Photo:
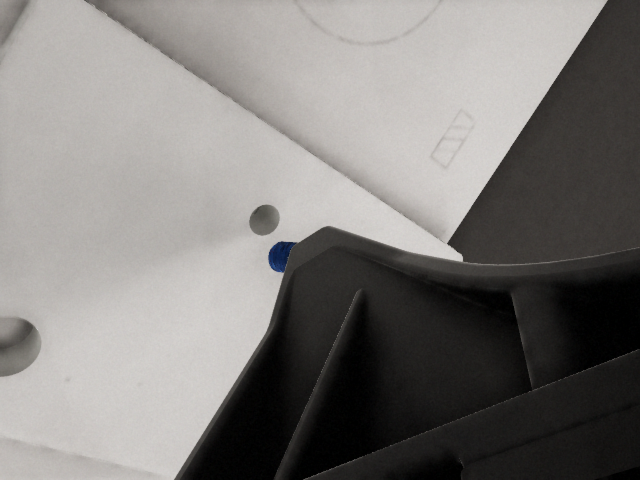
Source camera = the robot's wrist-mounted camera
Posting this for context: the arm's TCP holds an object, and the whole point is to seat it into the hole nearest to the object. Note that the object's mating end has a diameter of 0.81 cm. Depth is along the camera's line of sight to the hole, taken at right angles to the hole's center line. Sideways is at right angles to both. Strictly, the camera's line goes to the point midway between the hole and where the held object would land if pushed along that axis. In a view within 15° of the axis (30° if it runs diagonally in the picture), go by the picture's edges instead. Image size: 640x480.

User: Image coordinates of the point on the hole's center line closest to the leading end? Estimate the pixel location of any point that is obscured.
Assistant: (287, 240)
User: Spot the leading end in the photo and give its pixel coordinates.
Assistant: (280, 256)
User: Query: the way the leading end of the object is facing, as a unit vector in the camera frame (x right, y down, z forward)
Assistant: [-0.62, -0.04, 0.78]
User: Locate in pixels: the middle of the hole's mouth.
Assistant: (264, 220)
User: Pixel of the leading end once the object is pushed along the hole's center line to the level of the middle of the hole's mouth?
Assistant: (258, 235)
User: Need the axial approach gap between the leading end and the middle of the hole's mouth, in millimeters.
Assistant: 15.2
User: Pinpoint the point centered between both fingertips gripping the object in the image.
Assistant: (332, 252)
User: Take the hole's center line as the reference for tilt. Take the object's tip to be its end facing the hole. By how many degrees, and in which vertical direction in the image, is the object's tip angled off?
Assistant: 21° down
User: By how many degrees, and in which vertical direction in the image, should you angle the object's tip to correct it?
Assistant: 21° up
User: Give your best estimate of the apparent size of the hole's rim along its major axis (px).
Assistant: 32
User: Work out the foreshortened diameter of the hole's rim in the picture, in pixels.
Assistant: 28
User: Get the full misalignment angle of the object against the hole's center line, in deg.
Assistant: 21
